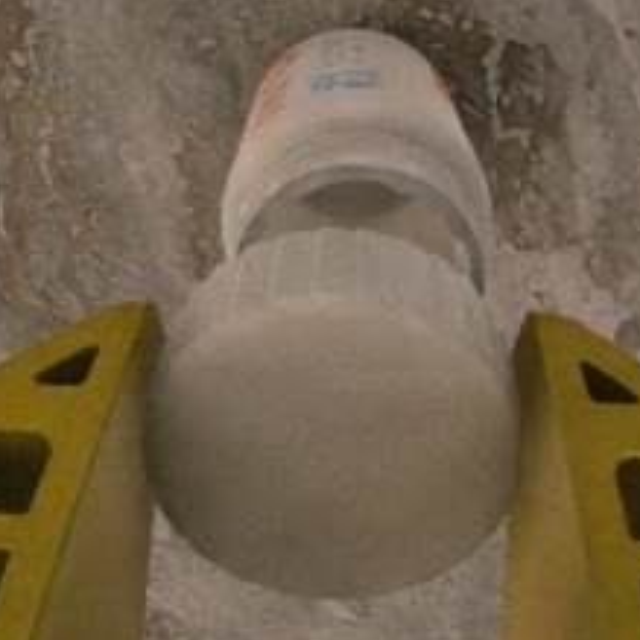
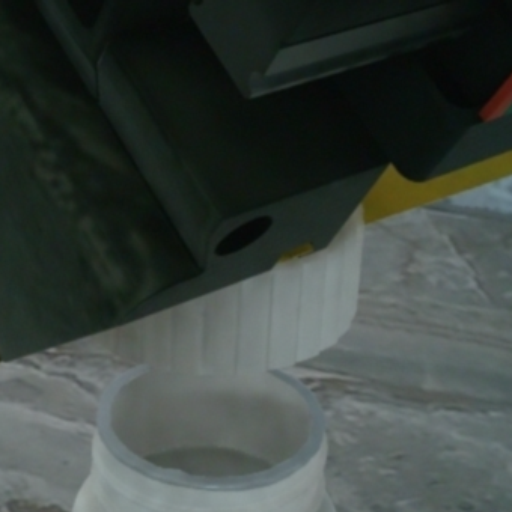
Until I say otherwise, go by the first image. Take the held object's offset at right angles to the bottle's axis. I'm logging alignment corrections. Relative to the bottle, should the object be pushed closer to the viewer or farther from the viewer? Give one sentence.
It should be pushed closer to the viewer.
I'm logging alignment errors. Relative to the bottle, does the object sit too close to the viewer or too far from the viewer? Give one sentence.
It sits too far from the viewer.
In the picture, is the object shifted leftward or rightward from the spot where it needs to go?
It's shifted leftward.
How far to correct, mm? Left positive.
-2.9 mm
